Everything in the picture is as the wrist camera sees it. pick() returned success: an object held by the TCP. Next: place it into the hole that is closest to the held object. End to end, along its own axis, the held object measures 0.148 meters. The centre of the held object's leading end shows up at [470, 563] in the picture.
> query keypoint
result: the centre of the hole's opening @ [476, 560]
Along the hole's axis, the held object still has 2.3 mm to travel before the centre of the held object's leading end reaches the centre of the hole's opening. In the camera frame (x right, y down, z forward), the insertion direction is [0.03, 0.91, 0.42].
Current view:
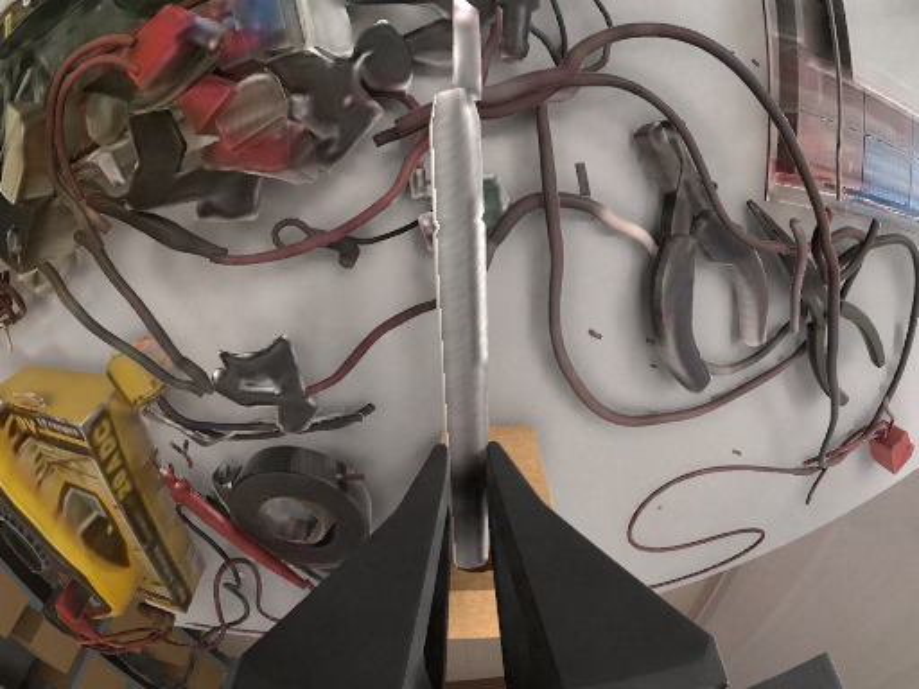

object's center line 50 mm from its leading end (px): [465, 434]
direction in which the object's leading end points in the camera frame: [0.04, 0.92, 0.38]
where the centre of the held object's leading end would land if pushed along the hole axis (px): [470, 567]
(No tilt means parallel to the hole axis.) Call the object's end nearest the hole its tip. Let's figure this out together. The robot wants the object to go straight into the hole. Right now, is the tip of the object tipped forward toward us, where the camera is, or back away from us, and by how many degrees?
Forward toward us, 3 degrees.
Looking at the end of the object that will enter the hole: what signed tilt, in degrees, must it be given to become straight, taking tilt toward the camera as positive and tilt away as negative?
-3°
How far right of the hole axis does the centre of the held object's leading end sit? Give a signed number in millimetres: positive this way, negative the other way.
-2.1
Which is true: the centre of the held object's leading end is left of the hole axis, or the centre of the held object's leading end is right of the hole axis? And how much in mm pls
left, 2.1 mm
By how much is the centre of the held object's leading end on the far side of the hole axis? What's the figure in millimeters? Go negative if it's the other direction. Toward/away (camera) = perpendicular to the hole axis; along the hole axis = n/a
-3.0
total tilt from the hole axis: 3 degrees
